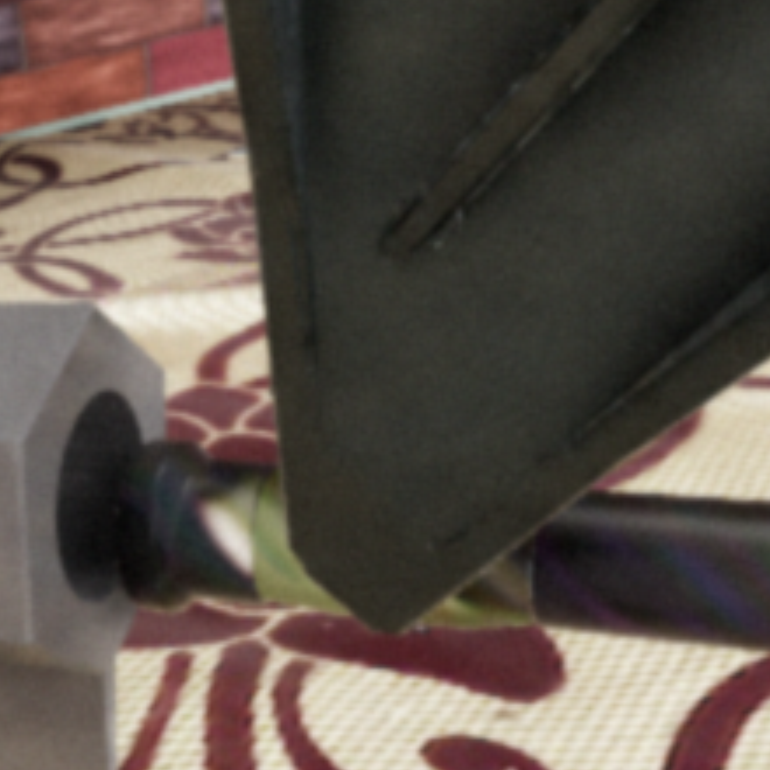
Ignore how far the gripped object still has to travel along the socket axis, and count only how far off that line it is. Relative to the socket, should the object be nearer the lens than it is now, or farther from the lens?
Nearer
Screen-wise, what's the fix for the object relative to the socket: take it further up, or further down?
Take it further up on the screen.
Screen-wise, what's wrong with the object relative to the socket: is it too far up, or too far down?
It's too far down on the screen.
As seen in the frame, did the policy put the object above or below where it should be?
Below
